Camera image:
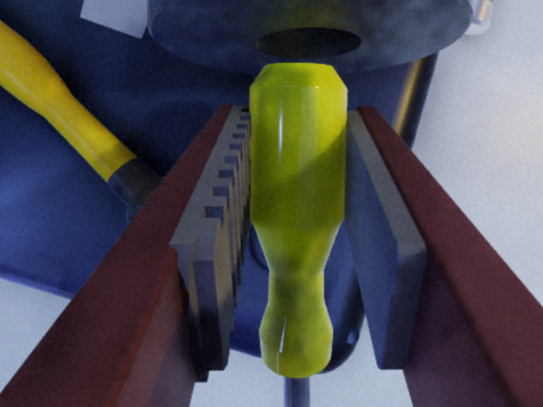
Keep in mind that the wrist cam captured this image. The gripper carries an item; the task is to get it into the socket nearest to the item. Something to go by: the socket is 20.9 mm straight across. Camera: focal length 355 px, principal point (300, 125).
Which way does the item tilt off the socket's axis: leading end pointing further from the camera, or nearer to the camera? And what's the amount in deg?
7 deg nearer

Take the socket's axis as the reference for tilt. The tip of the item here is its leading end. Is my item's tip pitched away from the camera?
No.

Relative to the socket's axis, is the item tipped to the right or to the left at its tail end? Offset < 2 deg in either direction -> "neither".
neither

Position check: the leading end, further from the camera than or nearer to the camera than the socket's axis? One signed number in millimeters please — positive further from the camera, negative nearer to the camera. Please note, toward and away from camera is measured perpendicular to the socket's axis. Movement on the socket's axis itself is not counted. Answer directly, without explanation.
-1.8

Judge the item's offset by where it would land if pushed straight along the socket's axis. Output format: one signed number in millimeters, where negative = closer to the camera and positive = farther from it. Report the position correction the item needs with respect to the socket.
1.8

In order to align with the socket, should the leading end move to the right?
Yes

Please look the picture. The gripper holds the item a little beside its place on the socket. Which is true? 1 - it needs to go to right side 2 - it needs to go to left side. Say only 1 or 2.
1
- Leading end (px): (298, 65)
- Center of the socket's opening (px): (308, 45)
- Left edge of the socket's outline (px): (256, 46)
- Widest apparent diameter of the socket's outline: 106 px
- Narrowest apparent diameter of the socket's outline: 31 px
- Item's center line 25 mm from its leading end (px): (297, 193)
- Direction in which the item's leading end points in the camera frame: [0.01, -1.00, -0.05]
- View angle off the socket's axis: 73 deg
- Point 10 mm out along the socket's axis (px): (309, 94)
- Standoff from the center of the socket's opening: 4.6 mm
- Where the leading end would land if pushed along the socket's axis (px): (298, 42)
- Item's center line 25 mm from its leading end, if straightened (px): (300, 196)
